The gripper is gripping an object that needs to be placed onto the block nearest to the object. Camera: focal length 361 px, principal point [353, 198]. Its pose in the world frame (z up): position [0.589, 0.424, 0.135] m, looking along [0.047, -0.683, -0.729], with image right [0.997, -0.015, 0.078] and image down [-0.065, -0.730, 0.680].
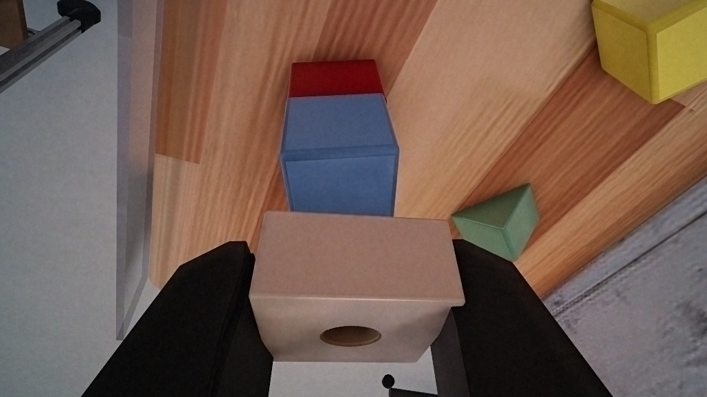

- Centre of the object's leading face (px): [349, 260]
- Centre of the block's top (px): [344, 239]
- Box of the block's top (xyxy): [277, 148, 401, 300]
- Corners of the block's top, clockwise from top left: [277, 155], [401, 148], [388, 294], [306, 300]
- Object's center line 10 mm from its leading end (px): [350, 311]
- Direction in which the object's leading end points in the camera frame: [-0.02, -0.77, 0.63]
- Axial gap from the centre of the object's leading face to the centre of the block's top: 24 mm
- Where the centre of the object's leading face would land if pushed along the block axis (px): [342, 178]
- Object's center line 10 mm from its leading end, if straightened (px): [353, 308]

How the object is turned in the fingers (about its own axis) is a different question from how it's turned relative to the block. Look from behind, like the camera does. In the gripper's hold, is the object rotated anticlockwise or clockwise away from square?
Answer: It's rotated clockwise by 8 degrees.

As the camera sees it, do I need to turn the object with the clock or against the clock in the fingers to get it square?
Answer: against

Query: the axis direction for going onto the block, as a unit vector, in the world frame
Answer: [0.00, 0.00, -1.00]

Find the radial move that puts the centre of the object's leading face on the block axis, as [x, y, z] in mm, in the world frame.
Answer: [-0.2, -22.2, 0.0]

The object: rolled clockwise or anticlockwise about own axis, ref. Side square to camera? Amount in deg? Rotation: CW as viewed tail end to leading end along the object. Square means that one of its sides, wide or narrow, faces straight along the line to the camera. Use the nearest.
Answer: Clockwise, 5°

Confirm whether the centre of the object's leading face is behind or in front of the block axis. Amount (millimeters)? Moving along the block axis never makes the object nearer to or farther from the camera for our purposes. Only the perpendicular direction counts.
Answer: In front, 22 mm

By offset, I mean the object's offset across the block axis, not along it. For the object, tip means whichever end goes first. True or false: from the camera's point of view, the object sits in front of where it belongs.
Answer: True

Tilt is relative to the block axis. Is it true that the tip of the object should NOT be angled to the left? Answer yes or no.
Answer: no

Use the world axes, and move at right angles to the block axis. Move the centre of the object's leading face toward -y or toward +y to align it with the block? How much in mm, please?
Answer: -y, 22 mm

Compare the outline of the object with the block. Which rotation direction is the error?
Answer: Clockwise

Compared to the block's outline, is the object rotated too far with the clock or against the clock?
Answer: with

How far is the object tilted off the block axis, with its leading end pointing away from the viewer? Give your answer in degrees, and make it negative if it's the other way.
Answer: -8

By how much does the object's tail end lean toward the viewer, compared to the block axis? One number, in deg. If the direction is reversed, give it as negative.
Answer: -8
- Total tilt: 9°
